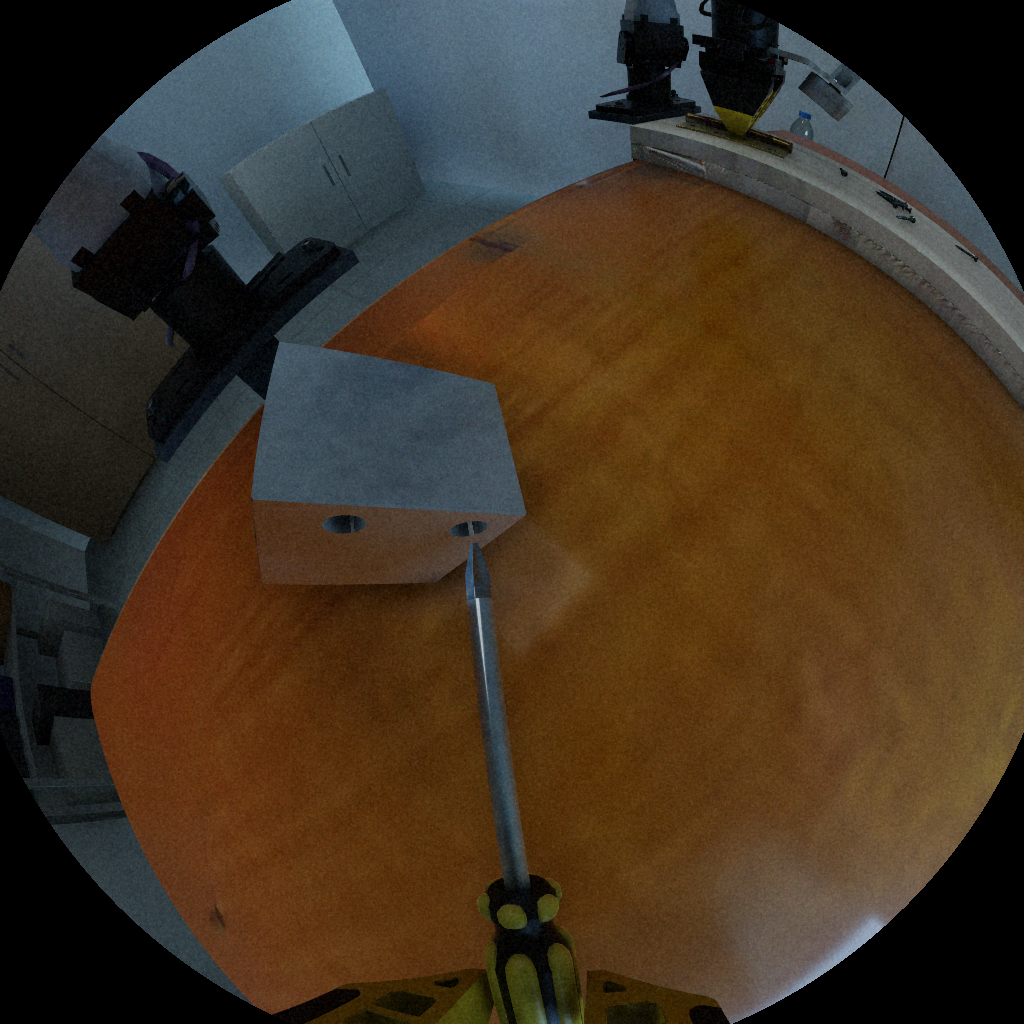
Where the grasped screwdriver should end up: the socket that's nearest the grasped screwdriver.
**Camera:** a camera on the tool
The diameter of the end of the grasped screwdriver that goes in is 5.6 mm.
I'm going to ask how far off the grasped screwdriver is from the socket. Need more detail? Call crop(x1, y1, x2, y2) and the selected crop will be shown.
crop(370, 460, 570, 660)
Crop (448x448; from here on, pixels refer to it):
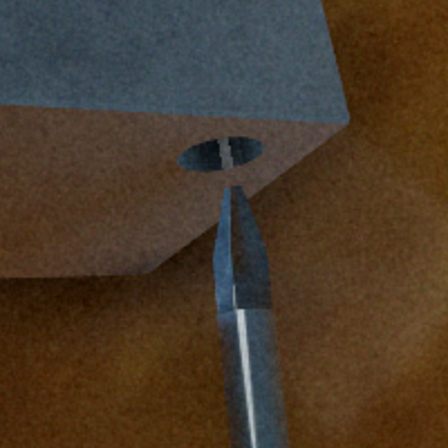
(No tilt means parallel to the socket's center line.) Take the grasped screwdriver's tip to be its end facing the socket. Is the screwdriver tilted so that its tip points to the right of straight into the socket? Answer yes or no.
yes
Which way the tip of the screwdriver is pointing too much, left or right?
It points too much to the right.
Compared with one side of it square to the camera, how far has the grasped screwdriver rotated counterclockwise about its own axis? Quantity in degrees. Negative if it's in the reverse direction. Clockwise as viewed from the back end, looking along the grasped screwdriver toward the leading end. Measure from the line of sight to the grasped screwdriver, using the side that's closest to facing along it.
-29
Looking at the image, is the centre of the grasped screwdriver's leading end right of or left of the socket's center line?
Right
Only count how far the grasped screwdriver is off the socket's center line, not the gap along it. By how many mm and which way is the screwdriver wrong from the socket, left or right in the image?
0.7 mm right
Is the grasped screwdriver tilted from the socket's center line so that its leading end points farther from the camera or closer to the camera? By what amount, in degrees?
0°
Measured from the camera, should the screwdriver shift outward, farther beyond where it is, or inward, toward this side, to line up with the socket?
Outward
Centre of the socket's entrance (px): [220, 155]
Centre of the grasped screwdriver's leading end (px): [233, 187]
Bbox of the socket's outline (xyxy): [177, 137, 264, 171]
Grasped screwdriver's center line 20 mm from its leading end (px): [253, 386]
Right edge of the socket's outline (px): [264, 147]
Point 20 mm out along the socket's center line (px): [254, 335]
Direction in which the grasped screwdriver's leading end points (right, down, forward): [-0.12, -0.92, 0.38]
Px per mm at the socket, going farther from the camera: 3.3
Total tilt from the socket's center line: 5°
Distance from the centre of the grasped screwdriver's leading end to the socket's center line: 5.3 mm
